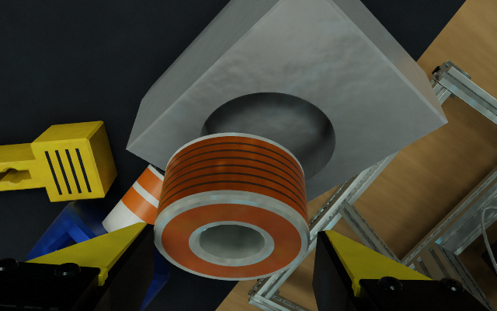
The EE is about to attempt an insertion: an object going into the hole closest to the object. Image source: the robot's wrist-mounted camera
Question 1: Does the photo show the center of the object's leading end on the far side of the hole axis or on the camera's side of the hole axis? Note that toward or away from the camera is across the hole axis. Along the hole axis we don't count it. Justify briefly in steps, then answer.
Leading end at (235, 180), hole at (267, 146)
Gap along the axis ≈ 18.6 mm
Pushed straight in, it lands at (237, 140)
Its miss has a component of 5.3 px towards the camera
Scale that way ≈ 2.03 px/mm
Offset = 5.3 / 2.03 = 2.6 mm
=> Camera's side
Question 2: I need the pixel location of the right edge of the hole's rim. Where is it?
(334, 148)
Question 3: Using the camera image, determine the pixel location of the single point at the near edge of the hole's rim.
(270, 92)
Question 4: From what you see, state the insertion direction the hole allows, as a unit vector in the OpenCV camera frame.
[0.03, -0.72, 0.69]
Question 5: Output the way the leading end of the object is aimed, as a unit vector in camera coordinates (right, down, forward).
[0.02, -0.73, 0.69]
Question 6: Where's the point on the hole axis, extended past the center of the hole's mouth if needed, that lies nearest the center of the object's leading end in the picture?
(267, 187)
